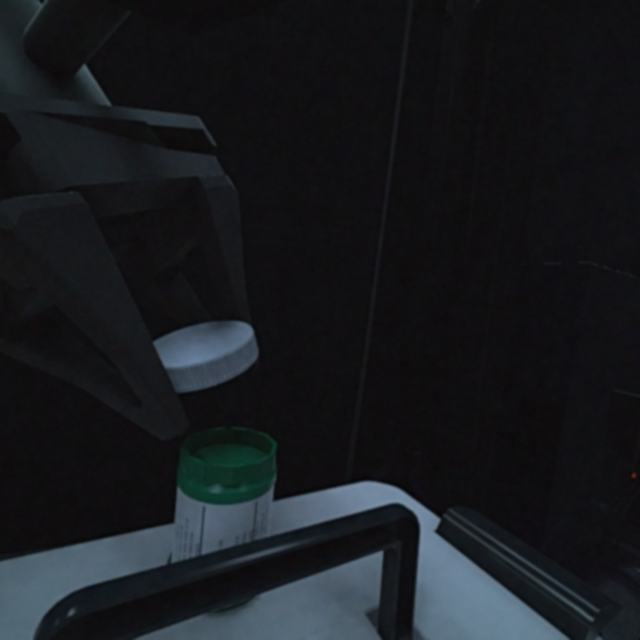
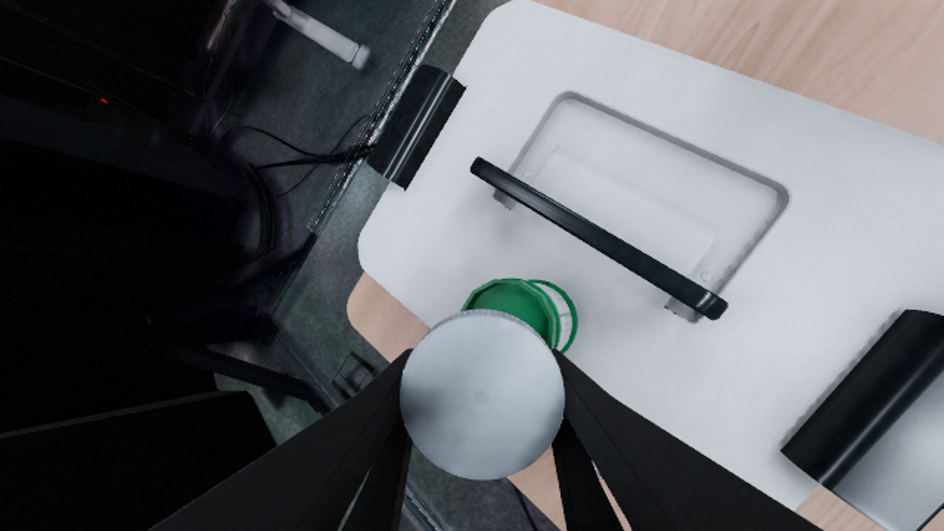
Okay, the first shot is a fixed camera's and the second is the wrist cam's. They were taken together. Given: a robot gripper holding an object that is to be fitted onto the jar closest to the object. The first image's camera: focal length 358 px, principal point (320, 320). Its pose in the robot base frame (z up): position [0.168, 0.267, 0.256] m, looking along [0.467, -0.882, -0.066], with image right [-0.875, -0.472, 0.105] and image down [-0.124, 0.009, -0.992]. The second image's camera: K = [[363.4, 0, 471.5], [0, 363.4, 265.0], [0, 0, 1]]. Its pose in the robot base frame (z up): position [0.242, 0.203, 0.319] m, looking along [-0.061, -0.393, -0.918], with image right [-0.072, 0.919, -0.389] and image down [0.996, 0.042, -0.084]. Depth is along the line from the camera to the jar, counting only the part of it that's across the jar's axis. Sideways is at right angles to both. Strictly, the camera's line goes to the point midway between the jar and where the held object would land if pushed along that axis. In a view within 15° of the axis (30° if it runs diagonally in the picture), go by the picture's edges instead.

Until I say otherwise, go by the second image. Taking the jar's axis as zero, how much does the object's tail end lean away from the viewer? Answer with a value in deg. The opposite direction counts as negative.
-17

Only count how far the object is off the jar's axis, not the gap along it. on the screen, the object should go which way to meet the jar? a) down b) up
b

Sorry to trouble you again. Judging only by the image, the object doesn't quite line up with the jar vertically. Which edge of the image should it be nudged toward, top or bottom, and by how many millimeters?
Top, 13 mm

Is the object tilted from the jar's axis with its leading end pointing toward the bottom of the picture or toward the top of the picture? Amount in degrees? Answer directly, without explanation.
13° up
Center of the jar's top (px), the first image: (230, 444)
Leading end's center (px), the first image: (204, 362)
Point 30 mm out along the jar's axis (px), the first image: (237, 366)
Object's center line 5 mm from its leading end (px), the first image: (201, 350)
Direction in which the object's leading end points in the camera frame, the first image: [0.13, 0.93, 0.34]
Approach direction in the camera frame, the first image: [-0.11, 0.99, 0.07]
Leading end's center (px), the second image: (481, 385)
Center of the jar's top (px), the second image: (503, 328)
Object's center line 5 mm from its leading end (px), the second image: (481, 392)
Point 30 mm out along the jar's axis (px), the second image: (469, 337)
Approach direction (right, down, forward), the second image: [0.39, 0.08, 0.92]
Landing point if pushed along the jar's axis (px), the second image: (513, 366)
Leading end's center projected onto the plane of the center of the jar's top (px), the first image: (197, 439)

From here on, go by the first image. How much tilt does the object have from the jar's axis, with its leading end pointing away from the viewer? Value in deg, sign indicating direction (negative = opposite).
13
